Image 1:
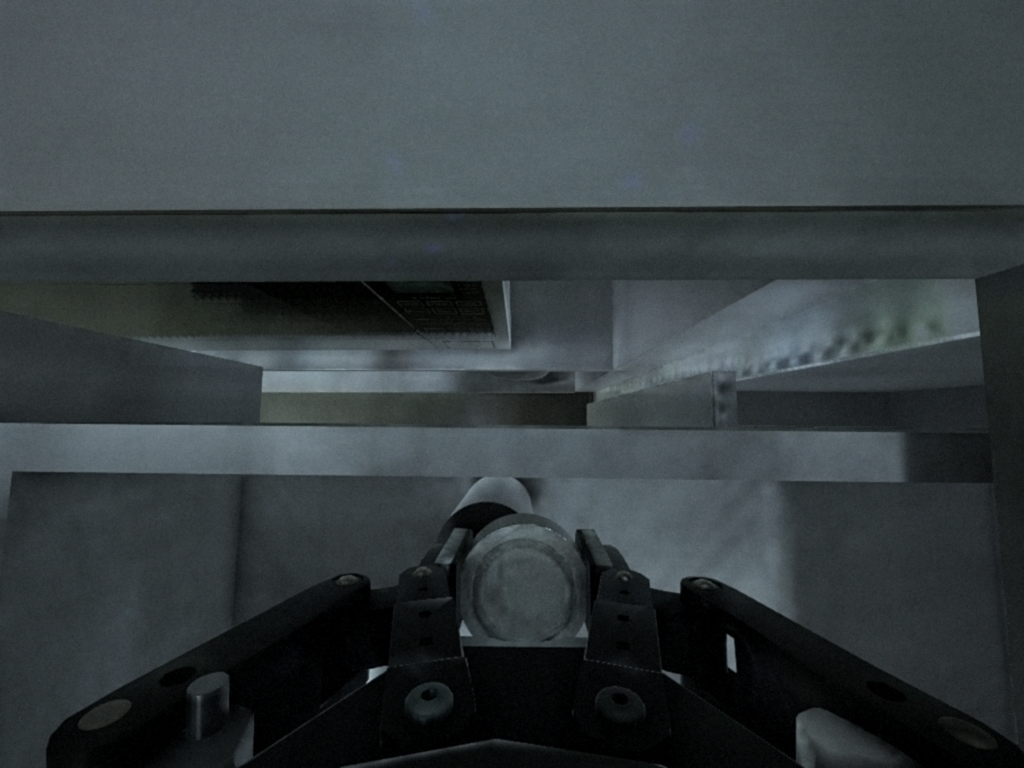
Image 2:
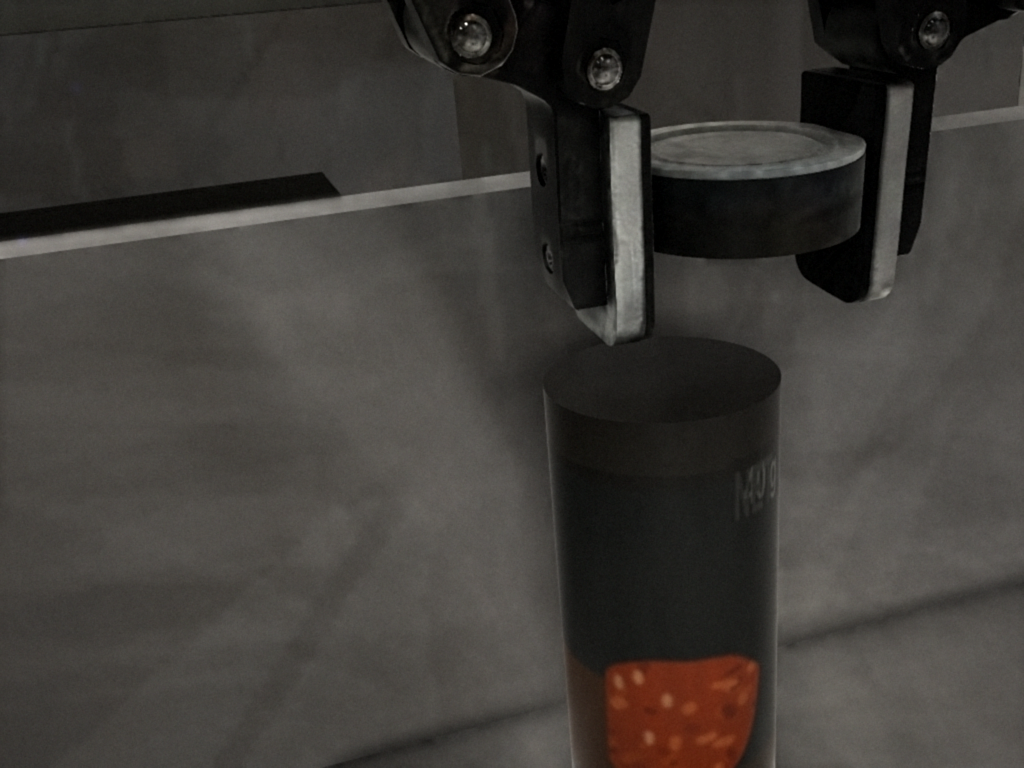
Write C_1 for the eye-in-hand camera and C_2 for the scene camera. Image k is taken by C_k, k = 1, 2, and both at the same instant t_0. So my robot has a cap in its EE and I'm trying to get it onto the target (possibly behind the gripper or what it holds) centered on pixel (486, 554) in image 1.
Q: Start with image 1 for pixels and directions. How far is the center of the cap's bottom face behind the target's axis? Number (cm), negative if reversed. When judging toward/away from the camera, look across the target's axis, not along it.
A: -0.3
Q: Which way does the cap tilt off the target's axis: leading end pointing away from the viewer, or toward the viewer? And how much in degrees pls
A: Toward, 3°
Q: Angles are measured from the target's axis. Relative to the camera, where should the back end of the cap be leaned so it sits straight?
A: Toward the camera
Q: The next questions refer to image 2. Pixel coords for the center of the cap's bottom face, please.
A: (732, 222)
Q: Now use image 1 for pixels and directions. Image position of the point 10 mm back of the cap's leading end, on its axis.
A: (523, 588)
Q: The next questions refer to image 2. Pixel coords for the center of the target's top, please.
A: (660, 375)
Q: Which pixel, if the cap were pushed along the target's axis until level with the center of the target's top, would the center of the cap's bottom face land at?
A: (732, 359)
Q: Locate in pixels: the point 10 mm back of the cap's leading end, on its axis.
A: (733, 162)
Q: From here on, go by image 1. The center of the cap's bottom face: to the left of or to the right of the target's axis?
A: Right
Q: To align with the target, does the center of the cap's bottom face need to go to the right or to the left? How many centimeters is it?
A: Left, 1.4 cm
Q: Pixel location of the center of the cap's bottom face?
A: (523, 574)
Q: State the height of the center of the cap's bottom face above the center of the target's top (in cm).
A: 2.4 cm
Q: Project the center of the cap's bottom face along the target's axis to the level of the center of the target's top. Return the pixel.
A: (522, 552)
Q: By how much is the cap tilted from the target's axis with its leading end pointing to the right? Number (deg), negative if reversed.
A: -1
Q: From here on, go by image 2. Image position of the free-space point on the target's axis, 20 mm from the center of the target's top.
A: (656, 261)
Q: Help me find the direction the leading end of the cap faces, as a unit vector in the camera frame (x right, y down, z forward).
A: [0.06, 0.91, 0.41]
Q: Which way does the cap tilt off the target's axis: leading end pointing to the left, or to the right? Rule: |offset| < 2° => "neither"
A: neither
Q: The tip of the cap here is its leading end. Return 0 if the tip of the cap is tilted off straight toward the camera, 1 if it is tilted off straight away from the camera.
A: 1
